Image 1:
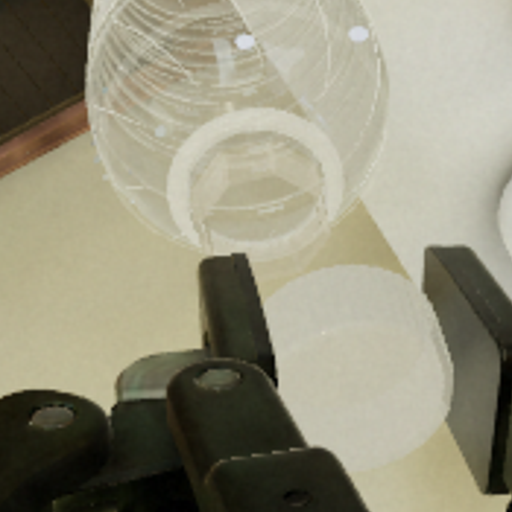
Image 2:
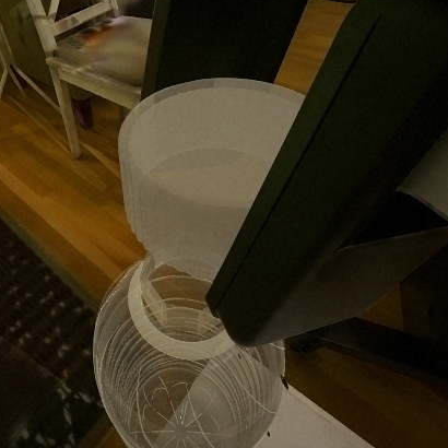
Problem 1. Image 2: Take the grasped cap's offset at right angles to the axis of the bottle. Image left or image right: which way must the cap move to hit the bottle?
Image left

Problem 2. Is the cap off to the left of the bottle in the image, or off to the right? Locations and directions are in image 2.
It's off to the right.

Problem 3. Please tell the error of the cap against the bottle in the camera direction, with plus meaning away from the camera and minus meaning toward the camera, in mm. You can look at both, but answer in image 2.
-7.2 mm

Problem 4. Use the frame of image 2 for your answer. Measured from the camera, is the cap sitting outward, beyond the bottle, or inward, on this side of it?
Inward
